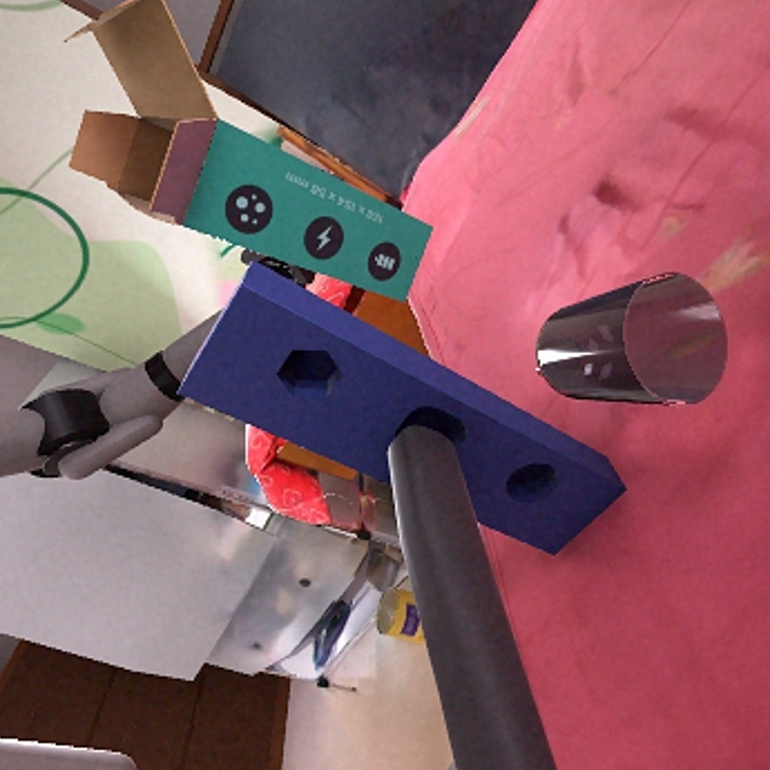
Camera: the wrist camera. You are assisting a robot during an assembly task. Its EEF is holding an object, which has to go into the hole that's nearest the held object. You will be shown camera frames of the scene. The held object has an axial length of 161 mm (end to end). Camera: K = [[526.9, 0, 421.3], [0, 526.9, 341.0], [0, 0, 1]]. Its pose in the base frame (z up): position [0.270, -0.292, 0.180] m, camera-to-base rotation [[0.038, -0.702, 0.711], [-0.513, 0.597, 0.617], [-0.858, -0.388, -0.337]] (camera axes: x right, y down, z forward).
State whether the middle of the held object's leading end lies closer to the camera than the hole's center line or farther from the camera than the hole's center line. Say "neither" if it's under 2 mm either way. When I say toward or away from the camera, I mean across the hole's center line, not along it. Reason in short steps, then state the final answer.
Leading end at (420, 449), hole at (431, 434)
Gap along the axis ≈ 3.6 mm
Pushed straight in, it lands at (419, 443)
Its miss has a component of 6.8 px farther from the camera
Scale that way ≈ 1.94 px/mm
Offset = 6.8 / 1.94 = 3.5 mm
Answer: Farther
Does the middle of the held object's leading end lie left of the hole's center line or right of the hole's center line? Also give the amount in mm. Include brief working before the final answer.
Leading end at (420, 449), hole at (431, 434)
Gap along the axis ≈ 3.6 mm
Pushed straight in, it lands at (419, 443)
Its miss has a component of 13.5 px left
Scale that way ≈ 2.52 px/mm
Offset = 13.5 / 2.52 = 5.4 mm
Answer: Left, 5.4 mm
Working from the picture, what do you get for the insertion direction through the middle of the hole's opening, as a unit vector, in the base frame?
[0.96, 0.29, 0.00]
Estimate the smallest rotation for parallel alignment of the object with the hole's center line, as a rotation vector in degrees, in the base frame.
[0, 0, -4]
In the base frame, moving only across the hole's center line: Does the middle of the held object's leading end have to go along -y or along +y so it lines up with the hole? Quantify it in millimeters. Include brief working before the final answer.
Move right ≈ 5.3 mm, along [0.18, -0.60, -0.78]
Move farther from the camera ≈ -3.5 mm, along [-0.23, 0.75, -0.62]
y: 5.3 × -0.6 + -3.5 × 0.75 = -5.8 mm
Answer: -y, 5.8 mm
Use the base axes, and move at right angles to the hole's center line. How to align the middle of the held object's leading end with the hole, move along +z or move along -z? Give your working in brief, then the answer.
Move right ≈ 5.3 mm, along [0.18, -0.60, -0.78]
Move farther from the camera ≈ -3.5 mm, along [-0.23, 0.75, -0.62]
z: 5.3 × -0.78 + -3.5 × -0.62 = -2.0 mm
Answer: -z
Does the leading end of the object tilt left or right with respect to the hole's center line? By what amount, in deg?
Left, 2°
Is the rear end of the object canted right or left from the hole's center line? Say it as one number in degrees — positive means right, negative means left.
2
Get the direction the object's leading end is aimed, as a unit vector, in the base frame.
[0.94, 0.35, -0.01]
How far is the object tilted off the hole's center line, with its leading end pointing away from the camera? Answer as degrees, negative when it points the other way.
3
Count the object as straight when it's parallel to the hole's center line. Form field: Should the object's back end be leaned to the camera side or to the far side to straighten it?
The back end should be leaned 3° to the far side.
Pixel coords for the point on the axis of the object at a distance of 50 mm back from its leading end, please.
(442, 551)
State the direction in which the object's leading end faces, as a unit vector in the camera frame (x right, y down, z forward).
[-0.14, -0.44, 0.89]
